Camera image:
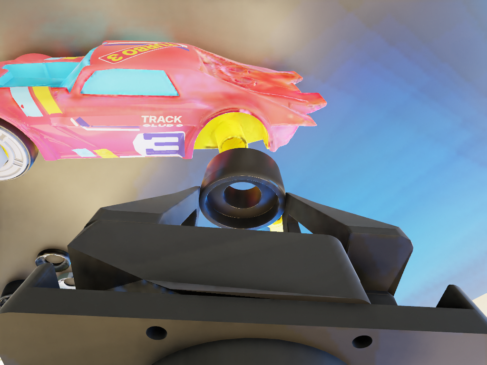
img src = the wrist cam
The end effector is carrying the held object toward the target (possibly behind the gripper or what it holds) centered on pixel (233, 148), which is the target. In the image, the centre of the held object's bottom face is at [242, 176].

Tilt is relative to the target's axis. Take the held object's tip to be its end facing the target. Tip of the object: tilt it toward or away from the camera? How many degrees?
Away, 3°

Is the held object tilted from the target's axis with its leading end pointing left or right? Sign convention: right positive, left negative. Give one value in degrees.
13

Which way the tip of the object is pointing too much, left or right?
It points too much to the right.
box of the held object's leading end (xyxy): [205, 147, 280, 201]
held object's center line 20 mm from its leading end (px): [242, 202]
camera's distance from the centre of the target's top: 19.4 cm
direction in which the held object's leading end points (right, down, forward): [0.01, -0.70, 0.71]
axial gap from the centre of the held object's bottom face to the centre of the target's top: 32 mm
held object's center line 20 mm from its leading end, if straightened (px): [249, 199]
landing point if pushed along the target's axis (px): [233, 148]
